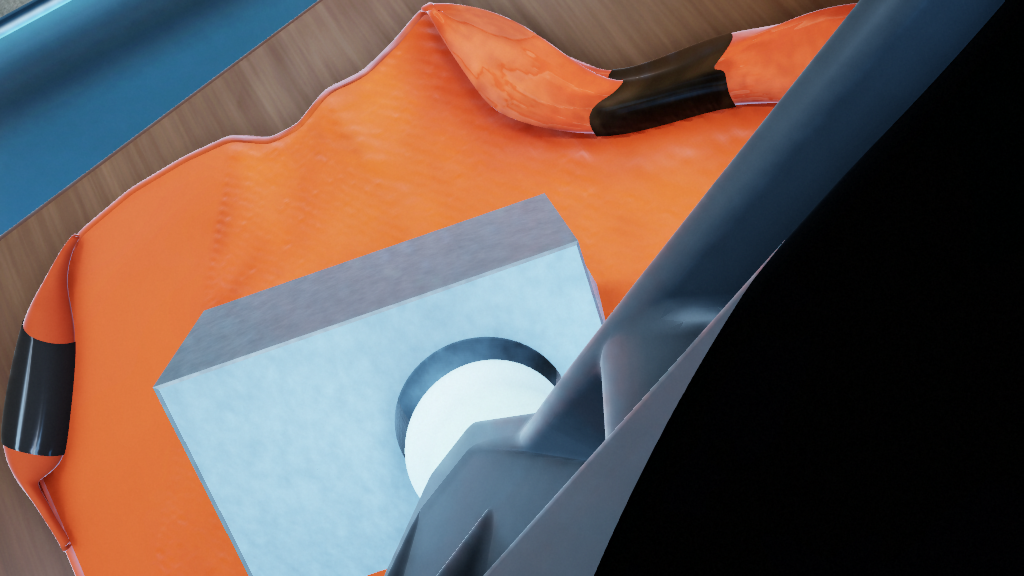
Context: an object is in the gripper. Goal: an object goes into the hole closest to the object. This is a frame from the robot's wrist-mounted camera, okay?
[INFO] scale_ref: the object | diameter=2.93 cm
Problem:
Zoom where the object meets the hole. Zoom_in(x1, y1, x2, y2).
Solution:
zoom_in(330, 216, 690, 576)
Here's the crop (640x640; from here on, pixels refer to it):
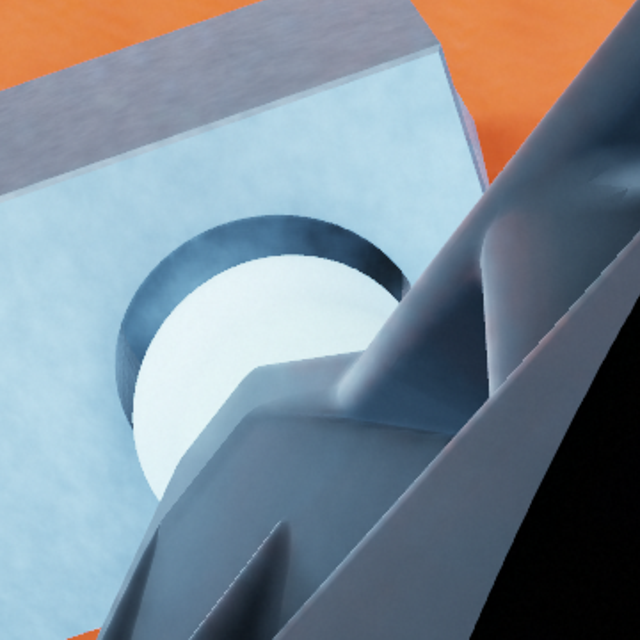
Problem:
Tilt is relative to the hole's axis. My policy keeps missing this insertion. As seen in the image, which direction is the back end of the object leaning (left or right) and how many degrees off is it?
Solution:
Right, 11 degrees
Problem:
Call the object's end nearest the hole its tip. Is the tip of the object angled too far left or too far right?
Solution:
Too far left
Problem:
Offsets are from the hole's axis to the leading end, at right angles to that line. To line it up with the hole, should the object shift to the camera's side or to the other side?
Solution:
the camera's side
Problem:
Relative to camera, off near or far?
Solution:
Far
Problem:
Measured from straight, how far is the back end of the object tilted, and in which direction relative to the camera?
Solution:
10°, toward the camera
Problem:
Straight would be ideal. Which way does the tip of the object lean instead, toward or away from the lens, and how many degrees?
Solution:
Away from the lens, 10°
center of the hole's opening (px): (274, 362)
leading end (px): (283, 404)
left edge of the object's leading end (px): (133, 441)
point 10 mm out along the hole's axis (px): (282, 409)
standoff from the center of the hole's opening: 8 mm
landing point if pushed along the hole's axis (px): (276, 368)
